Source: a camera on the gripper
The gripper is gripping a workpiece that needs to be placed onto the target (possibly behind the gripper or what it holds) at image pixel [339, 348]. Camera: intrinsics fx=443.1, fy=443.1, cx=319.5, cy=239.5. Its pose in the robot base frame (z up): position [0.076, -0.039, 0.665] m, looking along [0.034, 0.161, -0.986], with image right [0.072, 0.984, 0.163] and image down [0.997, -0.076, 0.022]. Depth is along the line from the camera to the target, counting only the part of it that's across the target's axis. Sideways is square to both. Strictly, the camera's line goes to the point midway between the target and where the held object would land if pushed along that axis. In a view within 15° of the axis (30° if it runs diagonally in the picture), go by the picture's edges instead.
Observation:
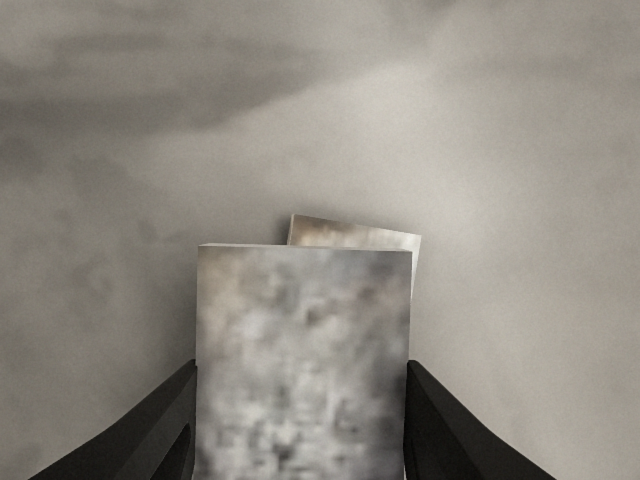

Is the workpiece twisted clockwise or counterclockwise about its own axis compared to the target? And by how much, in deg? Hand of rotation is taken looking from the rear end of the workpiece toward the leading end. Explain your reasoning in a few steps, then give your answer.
Across its leading end, its midline runs from (206, 381) to (396, 385)
Matched to the target, that would run from (207, 369) to (395, 397)
So it's rolled about 8° counterclockwise
=> 8° counterclockwise

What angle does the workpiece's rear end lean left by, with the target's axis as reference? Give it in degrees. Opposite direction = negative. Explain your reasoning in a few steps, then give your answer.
Leading end at (302, 383)
10 mm back along its center line: (301, 398)
If it were straight, that would be at (307, 397)
The difference has a component of 5.5 px left
At about 4.2 px/mm, that's 5.5 / 4.2 = 1.3 mm
Its rear end leans asin(1.3 / 10) = 7° that way, so its leading end points right
=> 7

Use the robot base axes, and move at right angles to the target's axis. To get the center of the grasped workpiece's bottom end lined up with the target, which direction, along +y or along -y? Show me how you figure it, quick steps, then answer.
Move right ≈ 14.4 mm, along [-0.42, 0.91, 0.00]
Move farther from the camera ≈ 5.1 mm, along [0.91, 0.42, 0.00]
y: 14.4 × 0.91 + 5.1 × 0.42 = 15.2 mm
=> +y

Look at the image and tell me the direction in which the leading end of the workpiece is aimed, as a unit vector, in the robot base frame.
[-0.01, 0.14, -0.99]

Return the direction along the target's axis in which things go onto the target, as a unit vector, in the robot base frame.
[0.00, 0.00, -1.00]
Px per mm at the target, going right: 3.1
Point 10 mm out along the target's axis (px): (346, 357)
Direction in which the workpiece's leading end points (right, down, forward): [-0.02, -0.04, 1.00]
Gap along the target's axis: 23.0 mm
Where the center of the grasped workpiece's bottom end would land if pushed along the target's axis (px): (293, 358)
